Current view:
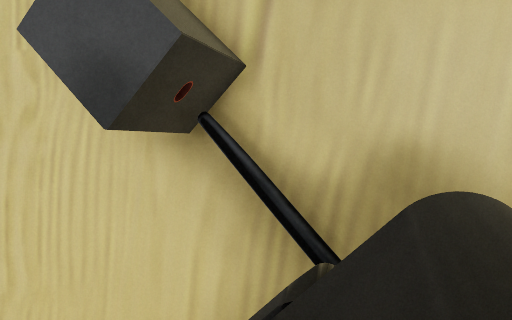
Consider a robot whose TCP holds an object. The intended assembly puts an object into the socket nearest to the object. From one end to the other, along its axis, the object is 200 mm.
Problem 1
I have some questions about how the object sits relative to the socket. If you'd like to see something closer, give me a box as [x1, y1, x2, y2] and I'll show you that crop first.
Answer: [140, 50, 300, 210]
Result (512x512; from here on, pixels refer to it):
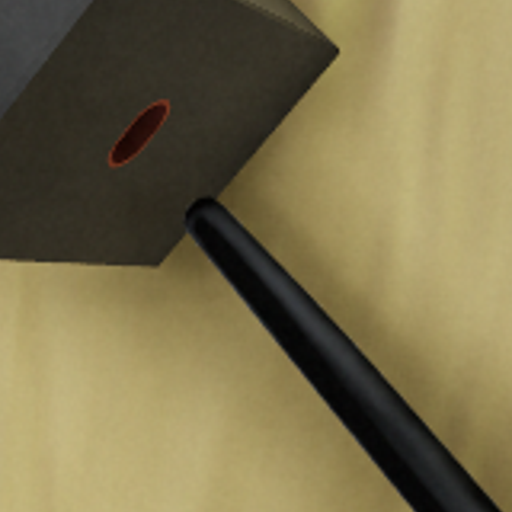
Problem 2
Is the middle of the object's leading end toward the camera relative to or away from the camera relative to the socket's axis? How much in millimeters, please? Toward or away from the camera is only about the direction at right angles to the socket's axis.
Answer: Away, 8 mm
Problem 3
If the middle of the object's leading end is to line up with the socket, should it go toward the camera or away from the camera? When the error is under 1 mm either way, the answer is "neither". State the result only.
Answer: Toward
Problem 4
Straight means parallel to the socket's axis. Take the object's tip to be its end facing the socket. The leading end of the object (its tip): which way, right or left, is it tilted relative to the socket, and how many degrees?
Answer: Right, 3.3°
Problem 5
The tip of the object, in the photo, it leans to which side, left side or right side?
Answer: right
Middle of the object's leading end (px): x=192, y=204
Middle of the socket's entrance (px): x=138, y=134
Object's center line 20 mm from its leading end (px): x=317, y=352
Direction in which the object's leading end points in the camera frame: [-0.63, -0.74, 0.22]
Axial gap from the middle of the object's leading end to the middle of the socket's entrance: 6 mm
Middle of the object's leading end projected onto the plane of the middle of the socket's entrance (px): x=155, y=165
